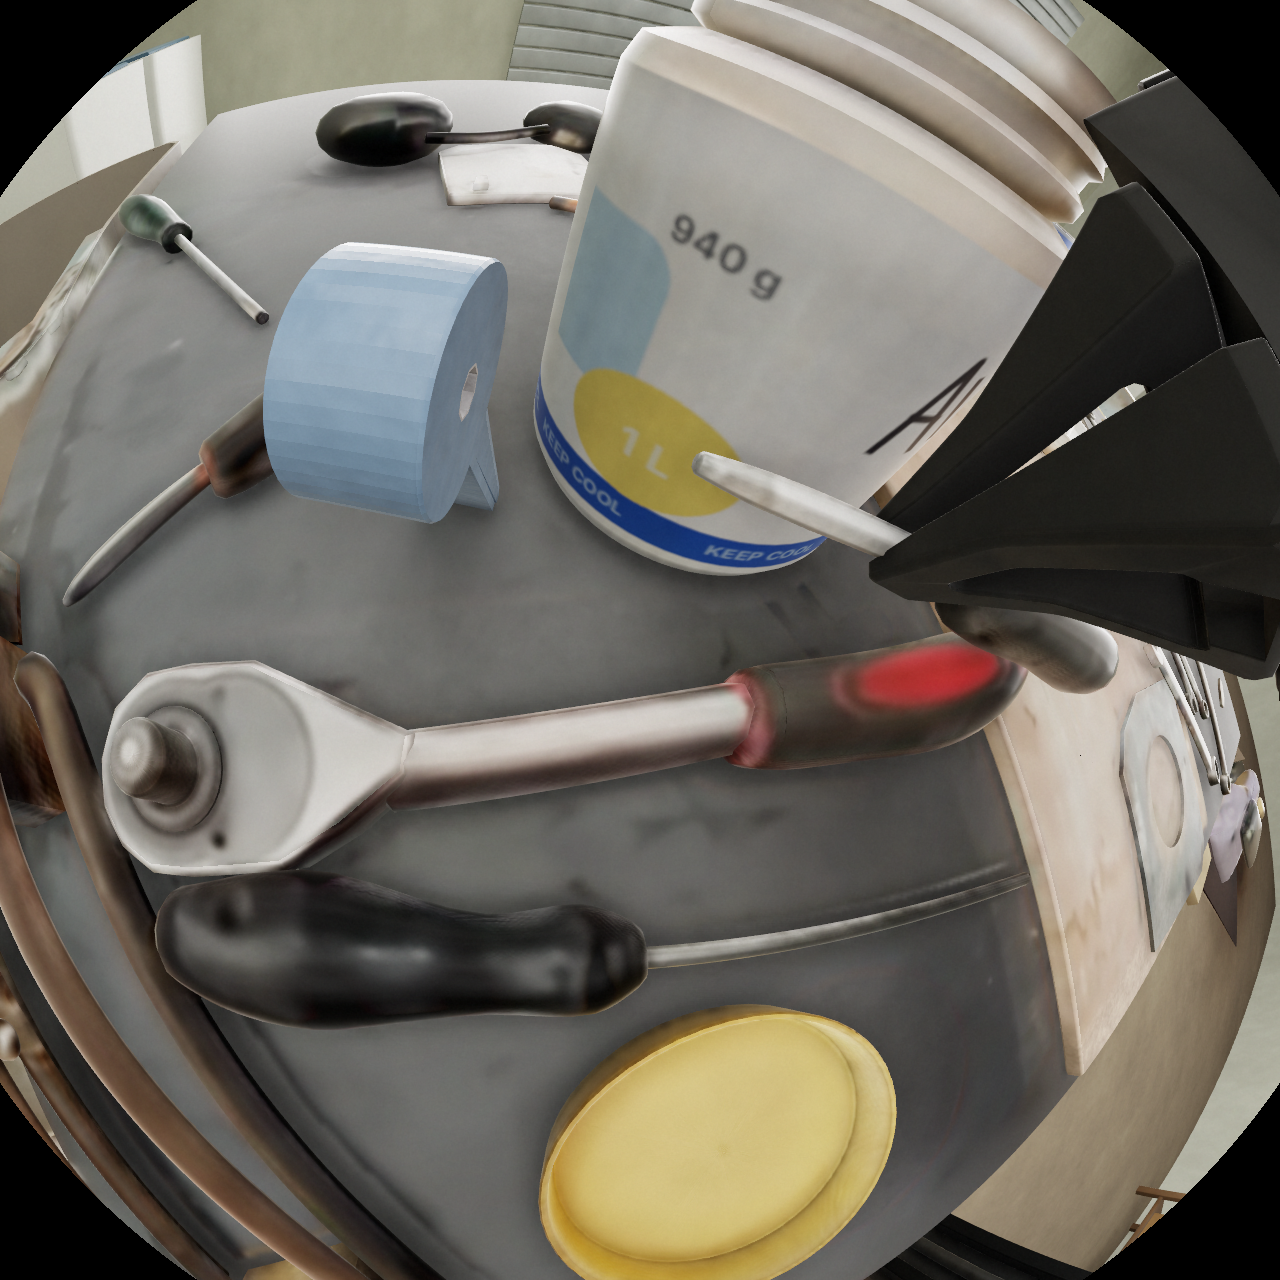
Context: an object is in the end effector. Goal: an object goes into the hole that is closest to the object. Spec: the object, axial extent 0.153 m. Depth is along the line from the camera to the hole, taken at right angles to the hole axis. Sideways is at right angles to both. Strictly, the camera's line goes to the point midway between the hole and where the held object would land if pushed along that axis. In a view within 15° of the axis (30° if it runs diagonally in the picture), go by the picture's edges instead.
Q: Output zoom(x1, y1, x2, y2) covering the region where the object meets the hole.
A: zoom(310, 90, 900, 680)
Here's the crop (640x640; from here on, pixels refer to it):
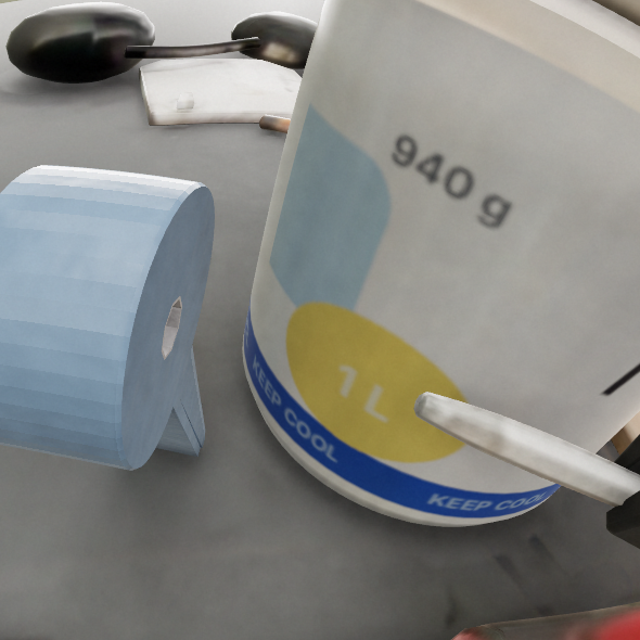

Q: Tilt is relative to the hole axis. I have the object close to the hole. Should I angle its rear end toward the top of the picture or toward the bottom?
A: Top

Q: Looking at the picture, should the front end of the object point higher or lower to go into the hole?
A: lower

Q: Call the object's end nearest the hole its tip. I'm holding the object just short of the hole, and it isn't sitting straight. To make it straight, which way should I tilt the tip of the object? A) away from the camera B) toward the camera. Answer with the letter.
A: A

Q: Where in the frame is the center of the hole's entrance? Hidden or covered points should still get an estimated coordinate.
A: (172, 327)

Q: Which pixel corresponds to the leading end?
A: (418, 402)

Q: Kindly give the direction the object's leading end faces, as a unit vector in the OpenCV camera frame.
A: [-0.91, -0.22, -0.36]

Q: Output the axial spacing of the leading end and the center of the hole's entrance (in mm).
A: 34.6

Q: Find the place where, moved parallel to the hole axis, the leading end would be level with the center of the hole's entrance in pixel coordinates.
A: (170, 341)

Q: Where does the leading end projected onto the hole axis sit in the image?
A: (424, 391)

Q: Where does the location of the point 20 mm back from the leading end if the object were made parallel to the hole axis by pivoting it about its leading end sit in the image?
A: (544, 444)
